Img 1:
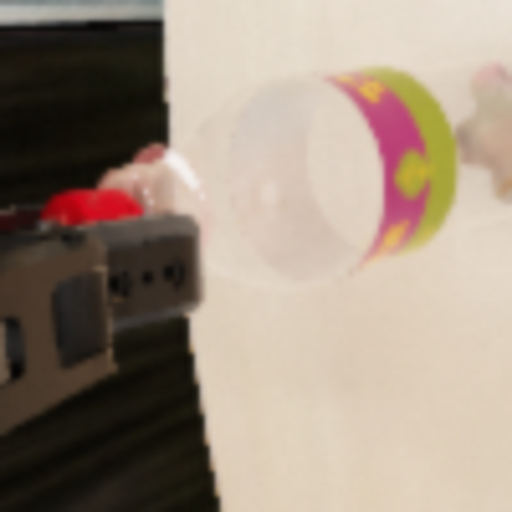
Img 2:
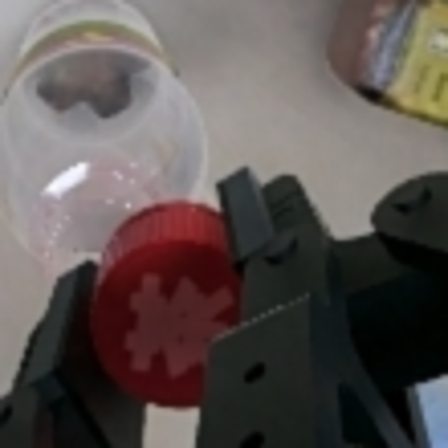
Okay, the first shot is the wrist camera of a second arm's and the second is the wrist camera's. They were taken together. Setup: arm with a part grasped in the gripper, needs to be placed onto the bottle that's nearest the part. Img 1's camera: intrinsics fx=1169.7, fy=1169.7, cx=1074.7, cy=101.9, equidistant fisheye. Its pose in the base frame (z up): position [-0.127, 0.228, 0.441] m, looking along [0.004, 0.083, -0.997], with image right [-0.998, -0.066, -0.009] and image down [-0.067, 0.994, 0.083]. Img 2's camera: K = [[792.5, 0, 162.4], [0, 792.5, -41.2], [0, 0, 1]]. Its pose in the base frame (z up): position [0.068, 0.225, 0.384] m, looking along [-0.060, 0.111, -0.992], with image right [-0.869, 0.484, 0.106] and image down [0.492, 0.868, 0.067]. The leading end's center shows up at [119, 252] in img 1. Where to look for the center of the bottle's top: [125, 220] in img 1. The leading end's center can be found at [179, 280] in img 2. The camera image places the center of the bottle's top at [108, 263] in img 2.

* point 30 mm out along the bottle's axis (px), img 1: [38, 242]
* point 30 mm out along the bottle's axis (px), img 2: [115, 348]
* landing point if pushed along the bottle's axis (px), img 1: [158, 241]
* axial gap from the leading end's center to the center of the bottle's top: 14 mm
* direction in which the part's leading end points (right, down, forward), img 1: [0.11, -0.02, 0.99]

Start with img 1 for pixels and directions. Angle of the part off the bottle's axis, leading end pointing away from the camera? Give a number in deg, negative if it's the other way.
-4.9

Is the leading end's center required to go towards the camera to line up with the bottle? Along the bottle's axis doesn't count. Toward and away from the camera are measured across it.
no

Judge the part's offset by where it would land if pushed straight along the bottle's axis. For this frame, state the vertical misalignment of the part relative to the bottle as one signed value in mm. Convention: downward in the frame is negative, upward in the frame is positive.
-7 mm

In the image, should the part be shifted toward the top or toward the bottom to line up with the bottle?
Toward the top
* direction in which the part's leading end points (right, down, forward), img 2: [0.02, -0.07, 1.00]
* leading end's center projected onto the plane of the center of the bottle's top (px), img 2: [170, 246]
